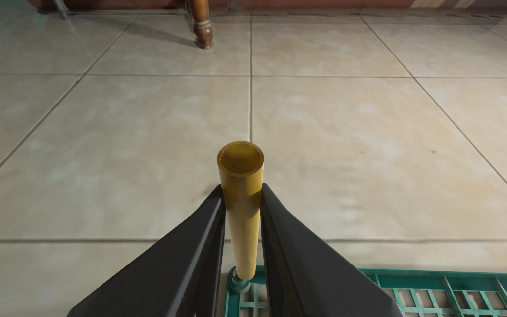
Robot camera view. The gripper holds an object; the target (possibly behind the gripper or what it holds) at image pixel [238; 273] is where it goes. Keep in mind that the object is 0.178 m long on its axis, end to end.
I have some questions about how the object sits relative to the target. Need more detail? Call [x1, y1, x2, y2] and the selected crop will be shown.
[200, 217, 300, 317]
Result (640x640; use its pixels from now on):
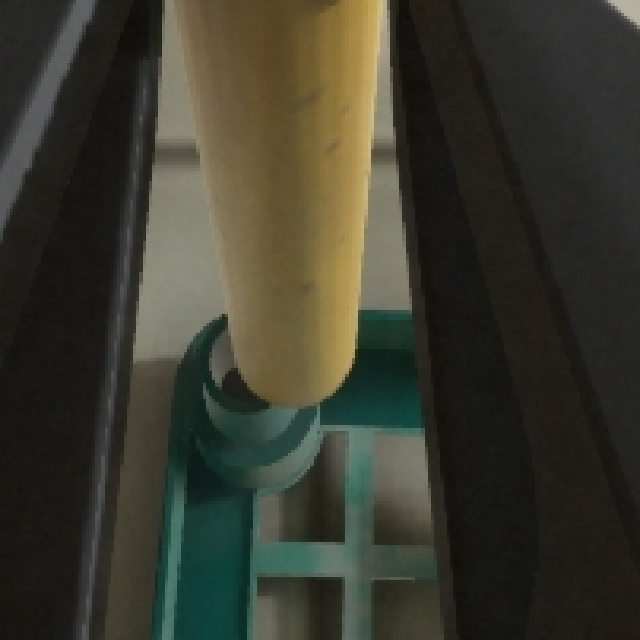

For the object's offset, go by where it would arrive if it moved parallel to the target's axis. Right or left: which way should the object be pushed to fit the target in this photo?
It should be pushed to the left.

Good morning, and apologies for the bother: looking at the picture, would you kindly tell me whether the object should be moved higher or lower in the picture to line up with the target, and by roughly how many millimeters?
Lower, by 2.3 mm

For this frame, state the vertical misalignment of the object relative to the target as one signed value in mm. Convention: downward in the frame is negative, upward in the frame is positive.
+2.3 mm

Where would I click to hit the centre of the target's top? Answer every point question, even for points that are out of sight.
[247, 360]

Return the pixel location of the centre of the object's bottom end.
[294, 340]

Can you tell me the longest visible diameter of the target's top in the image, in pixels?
106

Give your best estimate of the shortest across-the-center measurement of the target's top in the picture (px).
96

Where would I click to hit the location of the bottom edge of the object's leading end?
[293, 408]

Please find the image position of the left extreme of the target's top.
[198, 359]

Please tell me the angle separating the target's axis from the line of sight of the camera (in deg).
12.9

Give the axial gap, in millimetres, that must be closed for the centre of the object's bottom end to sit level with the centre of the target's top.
Hard to tell from nearly end-on: about 0 to 13 mm. A side view would help.

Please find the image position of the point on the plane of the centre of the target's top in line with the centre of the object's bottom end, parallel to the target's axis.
[294, 344]

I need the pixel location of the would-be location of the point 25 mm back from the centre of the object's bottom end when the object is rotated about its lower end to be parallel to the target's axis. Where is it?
[291, 296]
